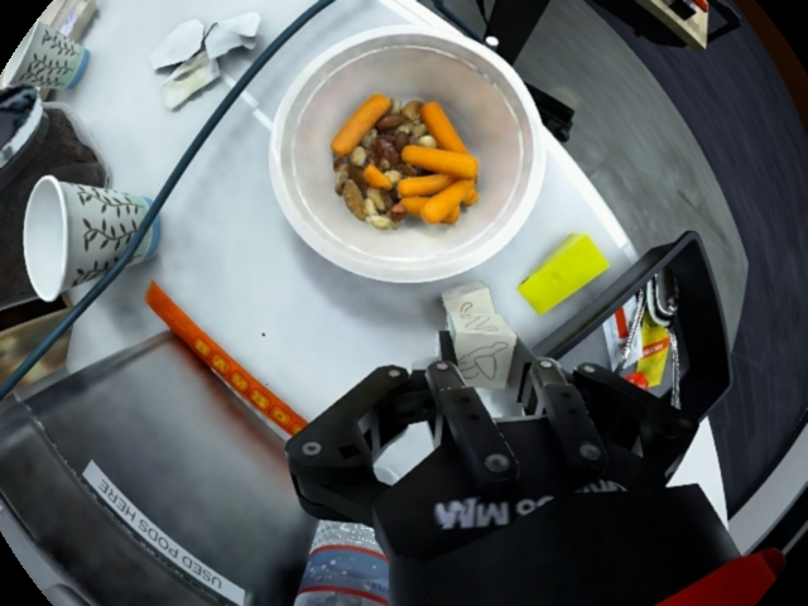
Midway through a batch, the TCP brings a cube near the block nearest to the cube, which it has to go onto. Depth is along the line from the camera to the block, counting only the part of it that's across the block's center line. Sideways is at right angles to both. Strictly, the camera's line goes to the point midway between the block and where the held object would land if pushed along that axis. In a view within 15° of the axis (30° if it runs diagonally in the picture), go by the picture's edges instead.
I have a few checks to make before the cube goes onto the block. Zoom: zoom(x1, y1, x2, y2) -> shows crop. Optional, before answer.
zoom(400, 250, 530, 380)
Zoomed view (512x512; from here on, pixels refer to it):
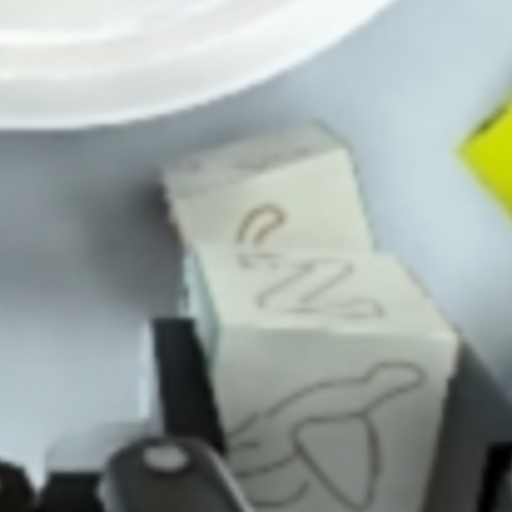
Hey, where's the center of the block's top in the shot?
(284, 259)
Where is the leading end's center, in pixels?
(281, 345)
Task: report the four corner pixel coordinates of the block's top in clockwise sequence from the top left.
(166, 201), (350, 143), (395, 315), (217, 371)
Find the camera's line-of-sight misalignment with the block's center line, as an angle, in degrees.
18
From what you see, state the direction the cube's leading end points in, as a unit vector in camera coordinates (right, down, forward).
[0.02, -0.30, 0.95]
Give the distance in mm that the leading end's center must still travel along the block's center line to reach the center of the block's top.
Can't tell exactly from this far: probably 15 to 37 mm. A closer look would settle it.
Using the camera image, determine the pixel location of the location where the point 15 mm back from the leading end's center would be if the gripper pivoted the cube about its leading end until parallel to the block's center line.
(298, 382)
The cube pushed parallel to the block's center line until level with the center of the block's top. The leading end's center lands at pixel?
(257, 296)
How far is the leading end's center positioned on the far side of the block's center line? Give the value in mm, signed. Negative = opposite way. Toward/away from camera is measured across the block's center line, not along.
+3.2
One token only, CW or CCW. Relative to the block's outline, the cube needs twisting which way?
CCW
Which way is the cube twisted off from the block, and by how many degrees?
Clockwise, 22°
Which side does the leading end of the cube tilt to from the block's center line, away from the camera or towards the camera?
towards
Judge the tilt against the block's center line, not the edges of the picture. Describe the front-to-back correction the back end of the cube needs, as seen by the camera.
Leaning toward the camera
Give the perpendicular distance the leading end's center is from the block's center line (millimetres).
7.4
